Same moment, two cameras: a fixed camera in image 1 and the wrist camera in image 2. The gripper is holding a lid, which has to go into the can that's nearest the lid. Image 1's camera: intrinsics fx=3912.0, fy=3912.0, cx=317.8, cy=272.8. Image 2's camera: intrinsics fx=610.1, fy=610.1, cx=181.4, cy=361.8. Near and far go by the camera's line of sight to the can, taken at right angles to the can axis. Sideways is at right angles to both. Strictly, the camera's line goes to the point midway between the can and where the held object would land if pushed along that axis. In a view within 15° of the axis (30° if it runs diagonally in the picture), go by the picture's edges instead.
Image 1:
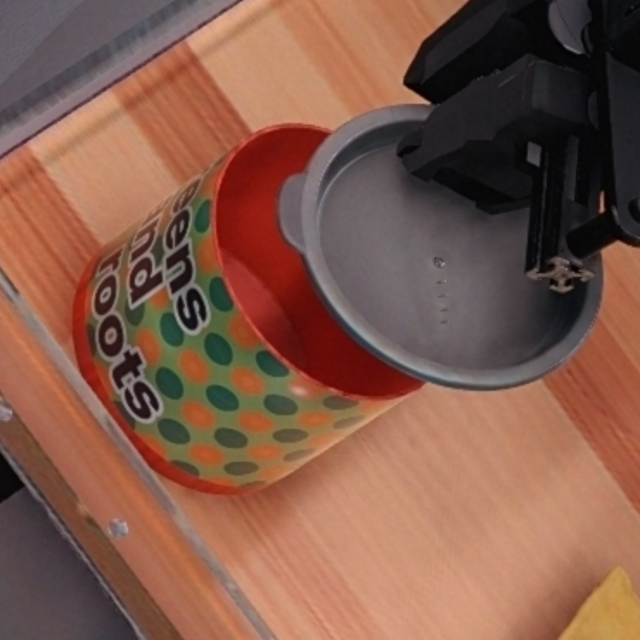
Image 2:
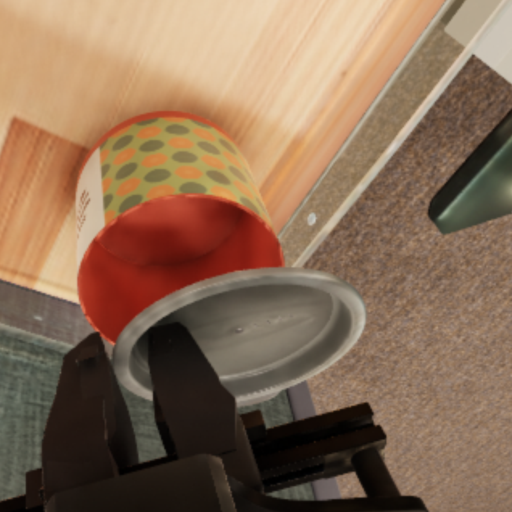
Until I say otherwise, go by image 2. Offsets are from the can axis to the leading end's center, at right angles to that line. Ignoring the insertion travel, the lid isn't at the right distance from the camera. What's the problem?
It's too close to the camera.
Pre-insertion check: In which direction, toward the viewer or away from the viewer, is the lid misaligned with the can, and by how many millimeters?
Toward the viewer, 5 mm
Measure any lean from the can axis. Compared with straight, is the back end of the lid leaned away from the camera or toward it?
Away from the camera
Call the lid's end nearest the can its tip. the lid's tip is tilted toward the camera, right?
yes
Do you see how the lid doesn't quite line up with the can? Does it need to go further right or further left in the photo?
It needs to go further left.
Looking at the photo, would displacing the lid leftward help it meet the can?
Yes
